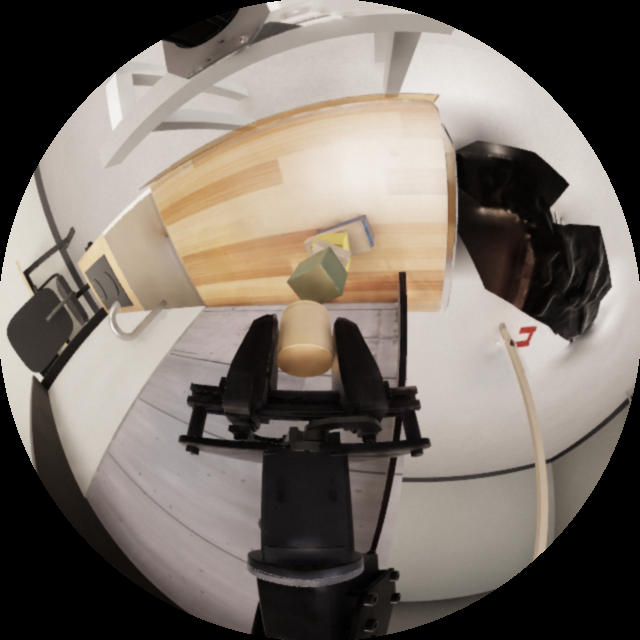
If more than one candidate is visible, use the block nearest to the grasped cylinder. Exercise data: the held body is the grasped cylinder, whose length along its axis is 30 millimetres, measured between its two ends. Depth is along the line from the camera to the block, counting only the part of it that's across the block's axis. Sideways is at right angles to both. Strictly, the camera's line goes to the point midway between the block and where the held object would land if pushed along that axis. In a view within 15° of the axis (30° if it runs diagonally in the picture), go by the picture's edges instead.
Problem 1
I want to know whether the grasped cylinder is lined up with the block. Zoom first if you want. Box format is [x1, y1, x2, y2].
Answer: [230, 200, 390, 360]
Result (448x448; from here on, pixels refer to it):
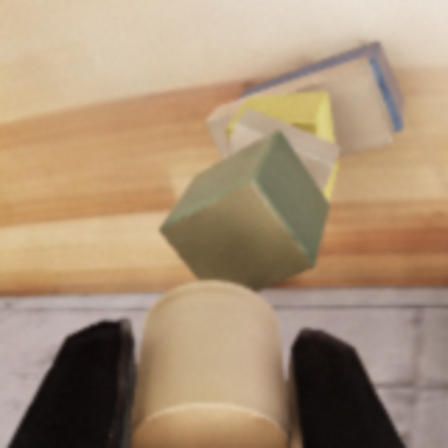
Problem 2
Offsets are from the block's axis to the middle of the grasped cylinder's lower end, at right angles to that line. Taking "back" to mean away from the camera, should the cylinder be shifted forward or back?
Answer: back
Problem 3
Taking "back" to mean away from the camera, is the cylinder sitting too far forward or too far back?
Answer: too far forward
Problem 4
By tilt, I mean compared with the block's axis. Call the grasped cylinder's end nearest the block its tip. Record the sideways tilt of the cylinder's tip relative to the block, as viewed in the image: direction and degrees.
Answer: Left, 15°
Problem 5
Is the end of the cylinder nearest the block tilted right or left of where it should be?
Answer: left
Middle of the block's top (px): [234, 249]
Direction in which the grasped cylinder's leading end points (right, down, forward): [-0.03, -0.70, 0.71]
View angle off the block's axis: 37°
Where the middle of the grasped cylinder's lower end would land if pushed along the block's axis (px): [247, 249]
